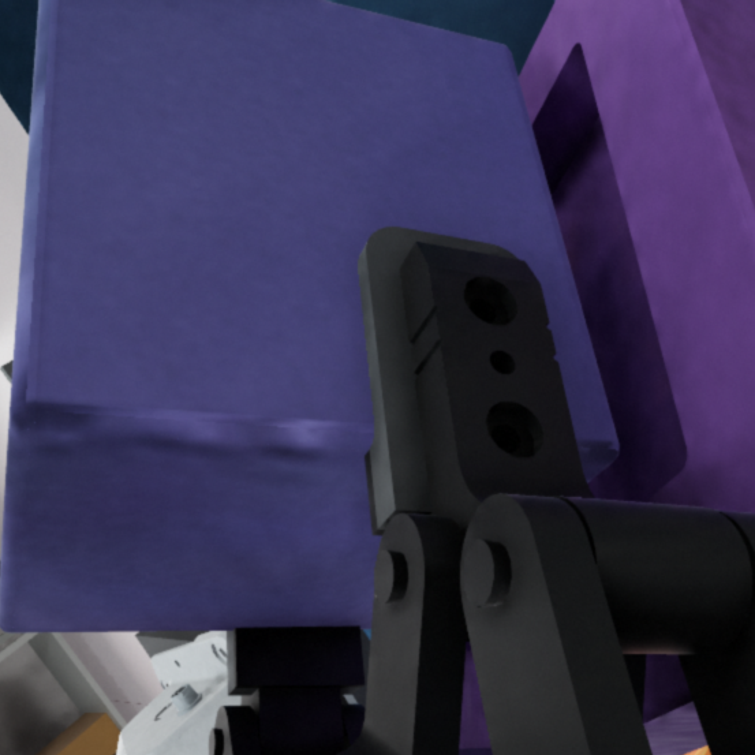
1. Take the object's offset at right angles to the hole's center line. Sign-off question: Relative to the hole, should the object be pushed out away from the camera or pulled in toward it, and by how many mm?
In toward the camera, 4.5 mm
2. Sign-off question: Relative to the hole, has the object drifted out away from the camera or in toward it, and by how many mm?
Out away from the camera, 4.5 mm
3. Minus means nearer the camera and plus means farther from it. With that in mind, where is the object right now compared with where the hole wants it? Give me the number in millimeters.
+4.5 mm
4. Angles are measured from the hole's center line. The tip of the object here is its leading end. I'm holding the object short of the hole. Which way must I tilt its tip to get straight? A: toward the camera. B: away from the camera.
A
